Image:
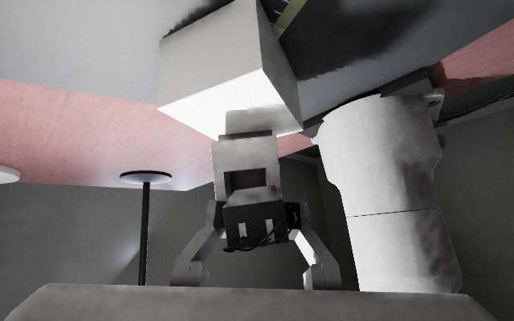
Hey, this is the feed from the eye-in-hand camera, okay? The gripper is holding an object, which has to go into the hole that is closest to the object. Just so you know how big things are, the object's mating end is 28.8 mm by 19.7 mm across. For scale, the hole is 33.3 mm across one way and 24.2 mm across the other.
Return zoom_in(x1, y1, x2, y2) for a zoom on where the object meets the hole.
zoom_in(190, 160, 300, 270)
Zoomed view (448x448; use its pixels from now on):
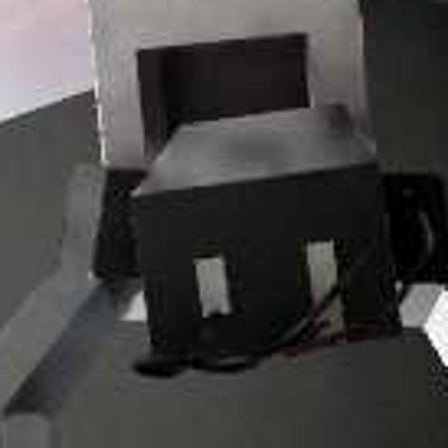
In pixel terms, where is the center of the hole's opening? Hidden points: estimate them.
(227, 103)
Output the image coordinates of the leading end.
(269, 167)
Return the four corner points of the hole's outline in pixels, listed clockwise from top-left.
(134, 49), (307, 31), (320, 157), (147, 174)
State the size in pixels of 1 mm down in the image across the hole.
5.2
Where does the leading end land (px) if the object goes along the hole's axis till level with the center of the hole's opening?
(270, 152)
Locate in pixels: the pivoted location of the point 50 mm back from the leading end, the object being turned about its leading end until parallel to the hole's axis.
(265, 241)
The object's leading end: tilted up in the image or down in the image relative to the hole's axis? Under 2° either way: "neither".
neither
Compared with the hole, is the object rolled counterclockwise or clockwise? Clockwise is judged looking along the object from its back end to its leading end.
counterclockwise
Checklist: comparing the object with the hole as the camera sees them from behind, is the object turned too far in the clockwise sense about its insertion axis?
No
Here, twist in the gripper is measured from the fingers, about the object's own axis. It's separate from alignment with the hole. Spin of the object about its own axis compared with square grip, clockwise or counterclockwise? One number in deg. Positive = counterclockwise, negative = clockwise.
9
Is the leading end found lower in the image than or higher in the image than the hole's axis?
lower
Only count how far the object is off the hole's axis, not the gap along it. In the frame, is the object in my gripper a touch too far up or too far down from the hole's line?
down
